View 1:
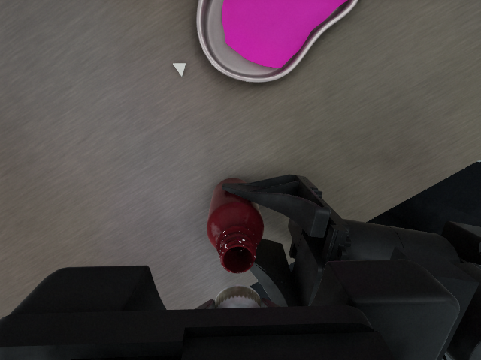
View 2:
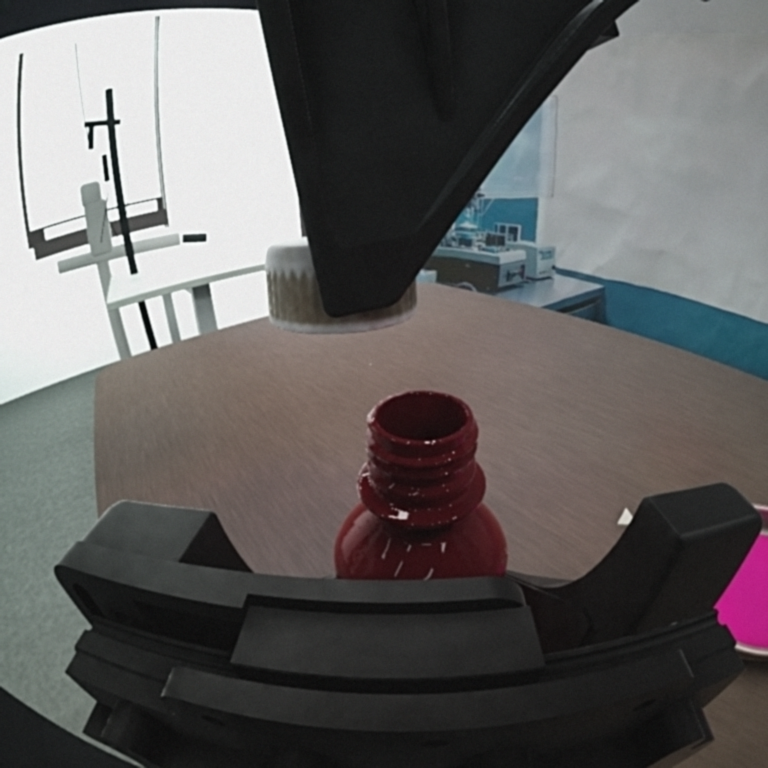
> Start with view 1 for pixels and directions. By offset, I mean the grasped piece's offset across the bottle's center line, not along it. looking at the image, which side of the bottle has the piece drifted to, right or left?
left
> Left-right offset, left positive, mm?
2.4 mm
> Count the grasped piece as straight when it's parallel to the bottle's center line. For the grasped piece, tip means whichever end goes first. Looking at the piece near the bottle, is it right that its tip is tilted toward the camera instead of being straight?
No
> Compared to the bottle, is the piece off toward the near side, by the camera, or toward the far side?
Toward the far side, 15.9 mm.
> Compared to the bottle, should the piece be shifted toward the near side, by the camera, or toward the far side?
Toward the near side, 15.9 mm.
